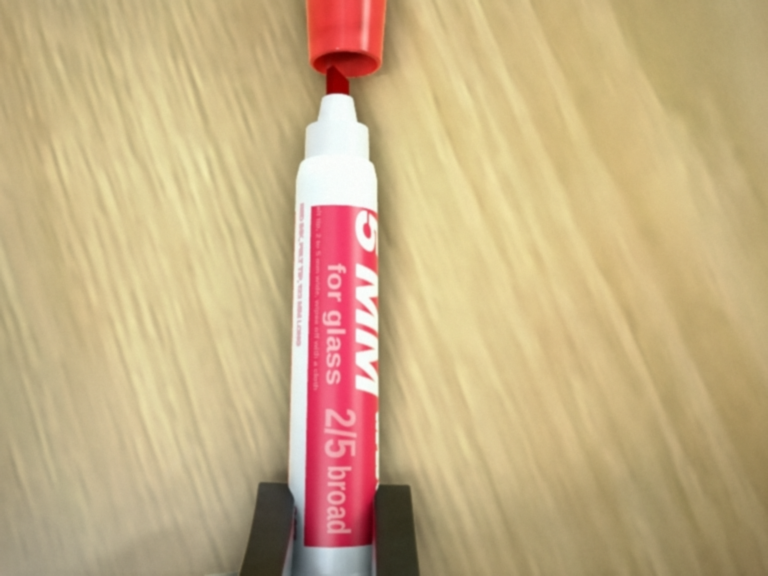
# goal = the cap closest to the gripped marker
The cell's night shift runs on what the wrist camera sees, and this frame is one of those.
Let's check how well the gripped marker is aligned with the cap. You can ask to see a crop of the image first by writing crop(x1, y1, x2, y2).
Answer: crop(250, 20, 440, 210)
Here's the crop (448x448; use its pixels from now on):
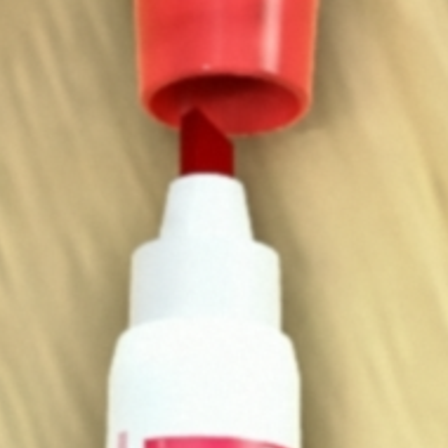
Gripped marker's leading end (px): (199, 115)
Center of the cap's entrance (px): (224, 104)
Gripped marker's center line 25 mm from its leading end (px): (196, 391)
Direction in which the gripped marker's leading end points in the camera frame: [0.00, -0.99, 0.15]
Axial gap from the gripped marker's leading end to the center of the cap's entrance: 1.1 mm
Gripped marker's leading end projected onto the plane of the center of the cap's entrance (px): (199, 103)
